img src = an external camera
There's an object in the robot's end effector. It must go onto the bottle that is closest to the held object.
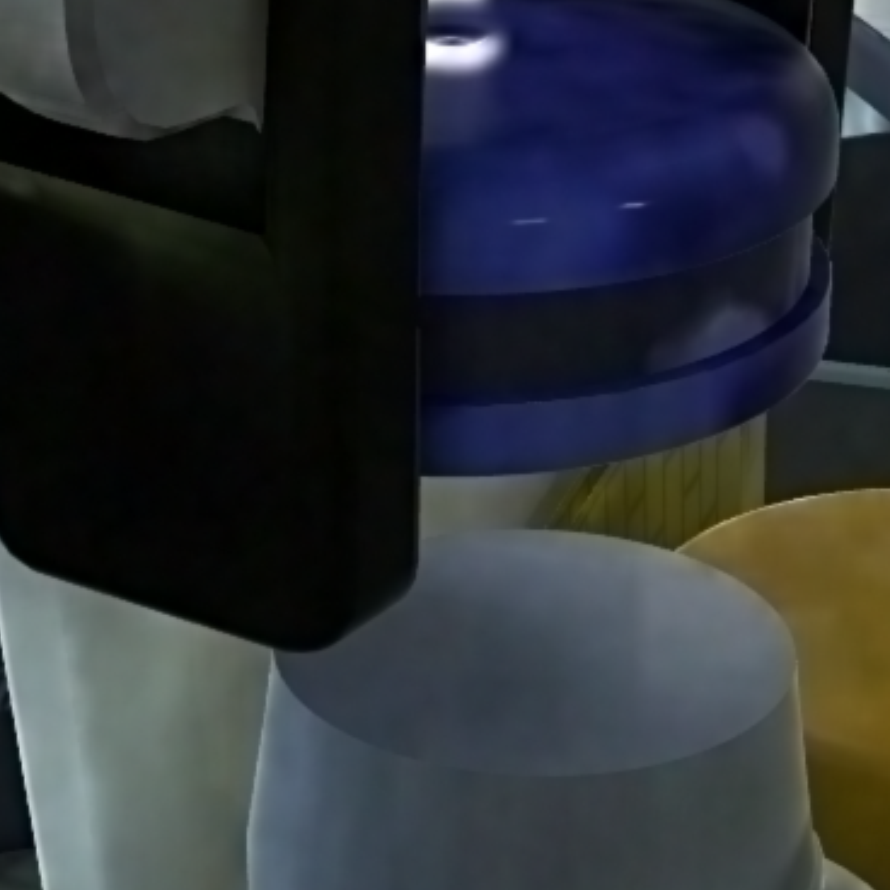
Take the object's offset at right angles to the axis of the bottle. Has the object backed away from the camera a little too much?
No
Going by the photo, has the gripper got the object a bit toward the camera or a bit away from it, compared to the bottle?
A bit toward the camera, 2.8 mm.
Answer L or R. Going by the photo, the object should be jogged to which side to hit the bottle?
R
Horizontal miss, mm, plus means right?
-4.8 mm
